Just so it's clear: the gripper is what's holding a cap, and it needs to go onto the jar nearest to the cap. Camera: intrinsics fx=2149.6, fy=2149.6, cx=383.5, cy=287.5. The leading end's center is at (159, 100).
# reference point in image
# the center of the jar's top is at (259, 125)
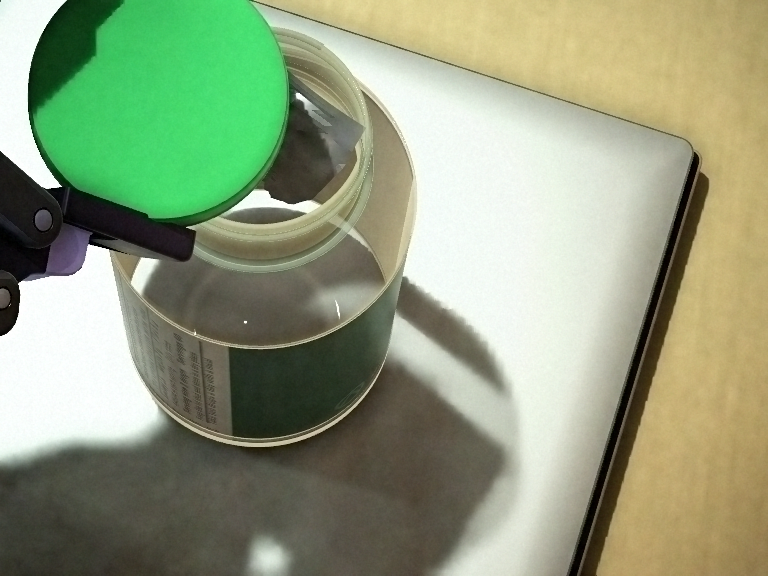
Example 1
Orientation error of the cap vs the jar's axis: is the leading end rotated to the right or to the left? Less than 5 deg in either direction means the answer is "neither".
neither

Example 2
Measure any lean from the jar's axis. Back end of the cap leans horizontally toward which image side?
Right

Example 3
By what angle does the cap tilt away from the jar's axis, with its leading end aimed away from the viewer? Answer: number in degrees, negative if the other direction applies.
14

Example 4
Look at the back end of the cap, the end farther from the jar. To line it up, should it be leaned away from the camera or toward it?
Away

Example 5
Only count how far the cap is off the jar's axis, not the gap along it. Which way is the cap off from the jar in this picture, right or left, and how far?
Left, 22.8 mm

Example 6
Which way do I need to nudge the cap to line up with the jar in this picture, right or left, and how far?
Right, 22.8 mm
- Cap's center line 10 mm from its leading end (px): (159, 93)
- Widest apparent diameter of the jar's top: 221 px
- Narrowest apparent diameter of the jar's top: 201 px
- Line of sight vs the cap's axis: 9 deg
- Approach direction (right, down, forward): [-0.06, 0.30, 0.95]
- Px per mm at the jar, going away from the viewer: 4.0

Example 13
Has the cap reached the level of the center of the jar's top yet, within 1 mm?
No
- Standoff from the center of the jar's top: 14.7 mm
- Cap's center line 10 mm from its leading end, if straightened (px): (157, 83)
